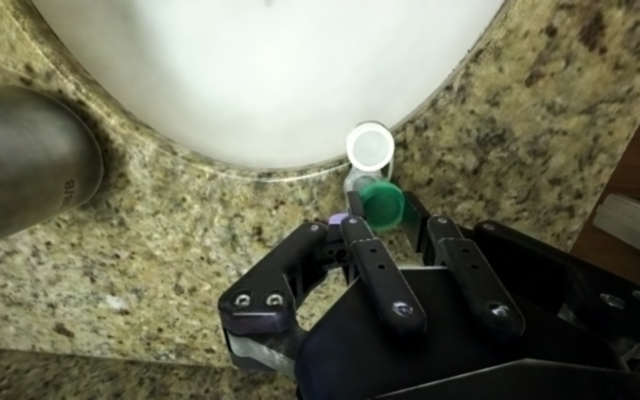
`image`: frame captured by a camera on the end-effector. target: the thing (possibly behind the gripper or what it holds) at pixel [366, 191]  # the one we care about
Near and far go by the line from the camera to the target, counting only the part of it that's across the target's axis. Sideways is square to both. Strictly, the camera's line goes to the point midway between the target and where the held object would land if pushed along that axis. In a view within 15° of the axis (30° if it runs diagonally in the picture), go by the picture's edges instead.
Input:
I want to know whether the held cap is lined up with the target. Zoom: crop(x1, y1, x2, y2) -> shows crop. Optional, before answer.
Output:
crop(320, 140, 420, 240)
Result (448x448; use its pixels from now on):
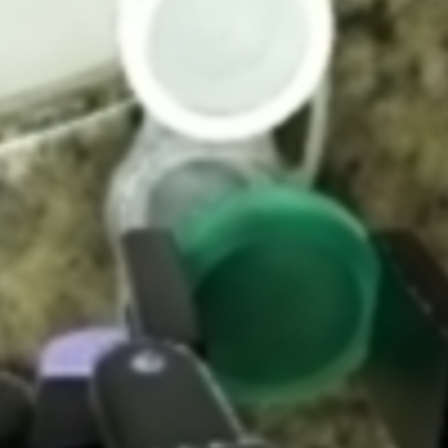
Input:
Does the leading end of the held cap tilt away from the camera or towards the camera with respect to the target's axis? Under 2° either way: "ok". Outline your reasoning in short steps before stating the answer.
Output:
If it were straight, the held cap would be seen about 26° from end-on
It's seen about 31° from end-on
Its back end leans 31 - 26 = 5° away from the camera, so its leading end points towards the camera
Answer: towards
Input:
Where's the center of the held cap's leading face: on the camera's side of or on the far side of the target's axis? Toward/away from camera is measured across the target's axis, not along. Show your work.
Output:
Leading end at [263, 281], target at [207, 229]
Gap along the axis ≈ 19.4 mm
Pushed straight on, it lands at [242, 231]
Its miss has a component of 14.7 px away from the camera
Scale that way ≈ 5.81 px/mm
Offset = 14.7 / 5.81 = 2.5 mm
Answer: far side
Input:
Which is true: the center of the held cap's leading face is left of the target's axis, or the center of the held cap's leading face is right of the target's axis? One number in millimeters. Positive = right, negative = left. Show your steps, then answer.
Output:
Leading end at [263, 281], target at [207, 229]
Gap along the axis ≈ 19.4 mm
Pushed straight on, it lands at [242, 231]
Its miss has a component of 31.6 px right
Scale that way ≈ 6.43 px/mm
Offset = 31.6 / 6.43 = 4.9 mm
Answer: 4.9
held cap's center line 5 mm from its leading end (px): [269, 299]
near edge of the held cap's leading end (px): [229, 191]
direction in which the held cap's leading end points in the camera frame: [0.02, -0.48, 0.88]
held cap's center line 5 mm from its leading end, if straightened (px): [269, 296]
